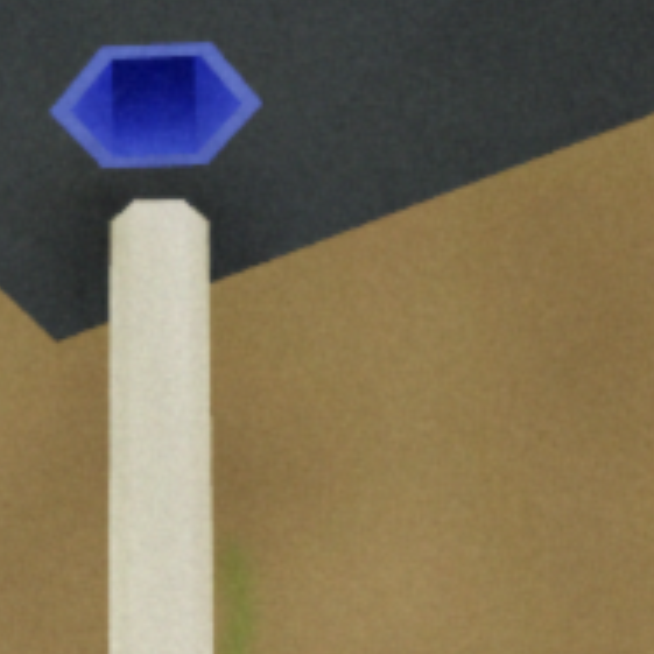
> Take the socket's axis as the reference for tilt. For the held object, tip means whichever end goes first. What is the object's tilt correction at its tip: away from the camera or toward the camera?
The tip needs 10° away from the camera.
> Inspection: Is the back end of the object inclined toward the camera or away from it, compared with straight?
The back end is inclined 10° away from the camera.
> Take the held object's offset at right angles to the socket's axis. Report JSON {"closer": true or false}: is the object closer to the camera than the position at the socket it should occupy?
{"closer": false}
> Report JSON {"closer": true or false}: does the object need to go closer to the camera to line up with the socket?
{"closer": true}
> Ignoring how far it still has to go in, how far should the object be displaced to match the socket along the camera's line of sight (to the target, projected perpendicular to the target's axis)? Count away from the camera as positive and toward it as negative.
-4.7 mm
